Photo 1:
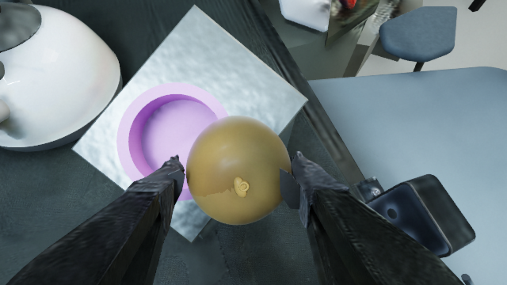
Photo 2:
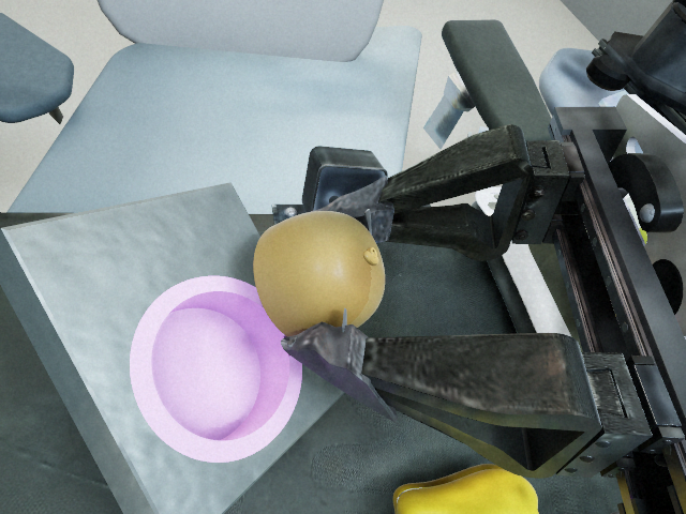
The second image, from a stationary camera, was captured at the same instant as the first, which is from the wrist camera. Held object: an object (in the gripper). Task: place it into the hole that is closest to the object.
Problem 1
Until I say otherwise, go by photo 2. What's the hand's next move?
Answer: Swing the object's back end 8 deg toward the top of the picture and 8 deg nearer to the camera, pivoting on its leading end. Shift the object 13.2 mm toward the bottom of the picture and 30.8 mm nearer to the camera. Then push it straight in.
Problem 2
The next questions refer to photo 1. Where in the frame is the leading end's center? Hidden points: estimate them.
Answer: (239, 163)
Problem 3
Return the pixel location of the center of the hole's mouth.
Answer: (177, 141)
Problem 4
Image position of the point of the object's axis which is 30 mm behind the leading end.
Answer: (241, 185)
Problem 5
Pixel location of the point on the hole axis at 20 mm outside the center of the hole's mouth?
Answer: (168, 141)
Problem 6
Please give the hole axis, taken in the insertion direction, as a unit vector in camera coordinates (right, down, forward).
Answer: [-0.06, 0.01, 1.00]
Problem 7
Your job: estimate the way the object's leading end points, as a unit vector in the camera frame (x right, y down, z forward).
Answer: [-0.07, -0.19, 0.98]
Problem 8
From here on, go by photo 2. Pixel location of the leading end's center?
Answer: (298, 281)
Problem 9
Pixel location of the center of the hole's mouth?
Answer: (228, 359)
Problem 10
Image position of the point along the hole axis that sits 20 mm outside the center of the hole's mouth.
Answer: (261, 344)
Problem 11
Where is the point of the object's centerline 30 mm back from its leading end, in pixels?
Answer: (366, 259)
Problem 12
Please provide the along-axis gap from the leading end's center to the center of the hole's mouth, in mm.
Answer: 14.6 mm
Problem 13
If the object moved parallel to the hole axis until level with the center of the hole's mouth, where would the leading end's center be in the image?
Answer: (276, 294)
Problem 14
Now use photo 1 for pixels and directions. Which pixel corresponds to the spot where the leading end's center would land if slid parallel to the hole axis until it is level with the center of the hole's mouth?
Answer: (238, 161)
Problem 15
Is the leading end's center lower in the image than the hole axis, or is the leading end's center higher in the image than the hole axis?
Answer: lower
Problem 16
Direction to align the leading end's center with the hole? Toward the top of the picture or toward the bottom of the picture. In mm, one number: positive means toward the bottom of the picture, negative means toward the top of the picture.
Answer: -10.6
